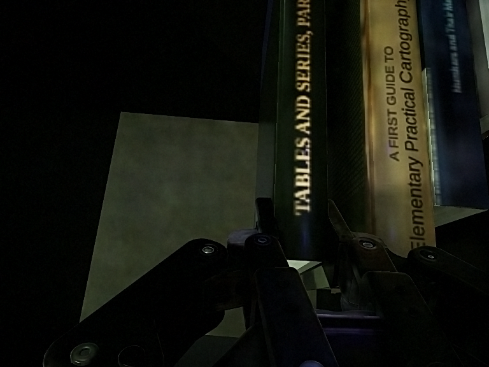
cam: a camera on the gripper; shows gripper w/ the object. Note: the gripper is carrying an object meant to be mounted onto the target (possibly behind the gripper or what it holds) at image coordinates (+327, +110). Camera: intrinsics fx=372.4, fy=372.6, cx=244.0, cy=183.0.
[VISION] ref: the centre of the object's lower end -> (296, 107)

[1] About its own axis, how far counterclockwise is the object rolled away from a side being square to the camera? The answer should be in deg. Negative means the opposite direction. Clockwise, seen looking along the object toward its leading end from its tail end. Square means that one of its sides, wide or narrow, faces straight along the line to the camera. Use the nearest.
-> 31

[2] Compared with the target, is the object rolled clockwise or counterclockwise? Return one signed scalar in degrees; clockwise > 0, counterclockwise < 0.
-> -1

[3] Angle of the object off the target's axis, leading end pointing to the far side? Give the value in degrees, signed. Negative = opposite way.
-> 0
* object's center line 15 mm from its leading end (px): (274, 106)
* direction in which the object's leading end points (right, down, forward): [1.00, 0.06, 0.01]
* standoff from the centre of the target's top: 23.4 mm
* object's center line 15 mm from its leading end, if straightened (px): (274, 105)
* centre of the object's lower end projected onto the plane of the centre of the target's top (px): (329, 110)
